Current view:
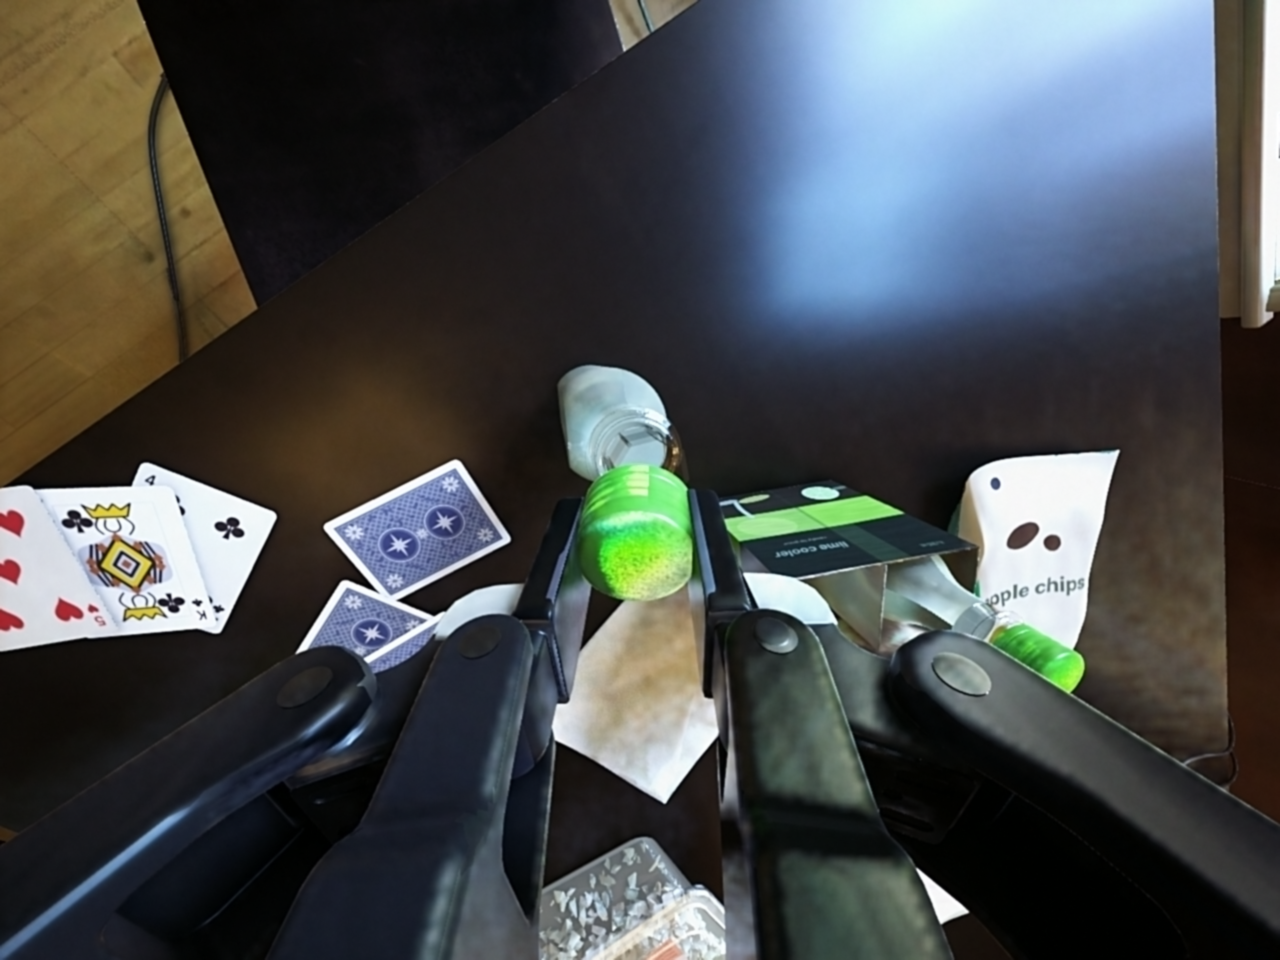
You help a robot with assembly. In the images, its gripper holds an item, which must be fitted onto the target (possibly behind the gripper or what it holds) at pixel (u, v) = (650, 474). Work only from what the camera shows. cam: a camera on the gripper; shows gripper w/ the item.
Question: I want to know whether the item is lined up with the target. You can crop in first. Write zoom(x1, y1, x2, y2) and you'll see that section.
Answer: zoom(530, 400, 740, 610)
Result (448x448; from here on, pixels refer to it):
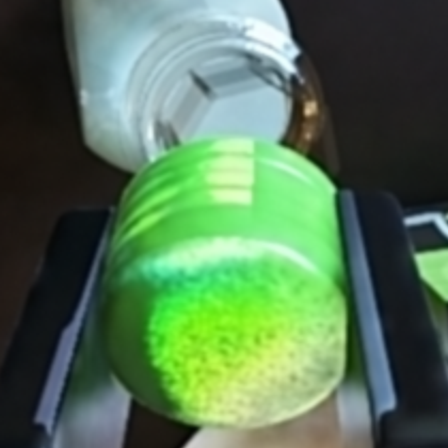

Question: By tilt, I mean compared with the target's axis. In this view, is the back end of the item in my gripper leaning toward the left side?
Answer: Yes

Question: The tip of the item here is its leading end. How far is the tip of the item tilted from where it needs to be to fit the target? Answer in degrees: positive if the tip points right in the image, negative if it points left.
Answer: +13.8°

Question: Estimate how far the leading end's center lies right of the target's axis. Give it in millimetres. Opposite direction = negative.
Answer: -4.4

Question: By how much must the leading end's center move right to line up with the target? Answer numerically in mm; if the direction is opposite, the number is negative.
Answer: +4.4

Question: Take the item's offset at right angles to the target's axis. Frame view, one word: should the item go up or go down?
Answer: up

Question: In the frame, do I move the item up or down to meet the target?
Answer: up

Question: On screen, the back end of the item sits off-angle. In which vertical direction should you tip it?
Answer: Up

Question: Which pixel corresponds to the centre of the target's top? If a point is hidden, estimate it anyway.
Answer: (257, 159)

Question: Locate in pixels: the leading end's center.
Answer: (232, 233)

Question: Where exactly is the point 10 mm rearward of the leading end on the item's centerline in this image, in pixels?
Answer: (227, 292)

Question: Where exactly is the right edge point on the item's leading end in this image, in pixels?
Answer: (346, 241)

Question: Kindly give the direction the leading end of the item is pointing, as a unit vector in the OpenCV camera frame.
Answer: [0.04, -0.54, 0.84]

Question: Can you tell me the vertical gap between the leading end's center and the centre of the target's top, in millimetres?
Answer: 6.3

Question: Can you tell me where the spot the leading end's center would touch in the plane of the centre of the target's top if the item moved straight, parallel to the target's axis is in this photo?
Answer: (221, 214)
